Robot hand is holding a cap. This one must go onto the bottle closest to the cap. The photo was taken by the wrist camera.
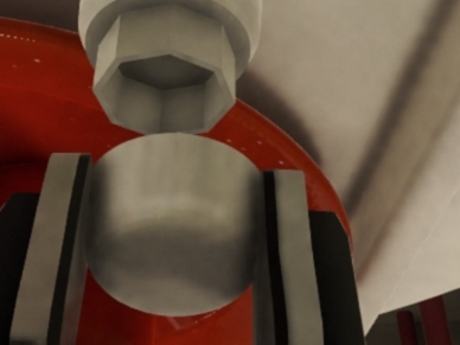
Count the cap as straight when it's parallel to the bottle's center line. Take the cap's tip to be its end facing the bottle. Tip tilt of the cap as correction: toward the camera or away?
As correction, the tip should be tilted 9° toward the camera.
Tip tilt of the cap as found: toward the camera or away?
As found, the tip is tilted 9° away from the camera.
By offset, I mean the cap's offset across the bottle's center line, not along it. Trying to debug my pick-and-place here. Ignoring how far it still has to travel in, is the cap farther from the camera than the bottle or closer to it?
Farther
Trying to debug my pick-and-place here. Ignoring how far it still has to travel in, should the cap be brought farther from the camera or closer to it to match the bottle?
Closer
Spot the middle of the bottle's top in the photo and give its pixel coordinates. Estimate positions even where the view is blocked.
[164, 97]
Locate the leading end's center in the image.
[176, 198]
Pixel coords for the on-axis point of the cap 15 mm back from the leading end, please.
[172, 269]
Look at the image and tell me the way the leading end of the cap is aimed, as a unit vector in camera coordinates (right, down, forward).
[0.04, -0.63, 0.77]
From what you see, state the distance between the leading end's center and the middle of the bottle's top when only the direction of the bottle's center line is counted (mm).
18 mm
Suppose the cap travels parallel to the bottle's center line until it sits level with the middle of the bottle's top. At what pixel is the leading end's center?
[180, 119]
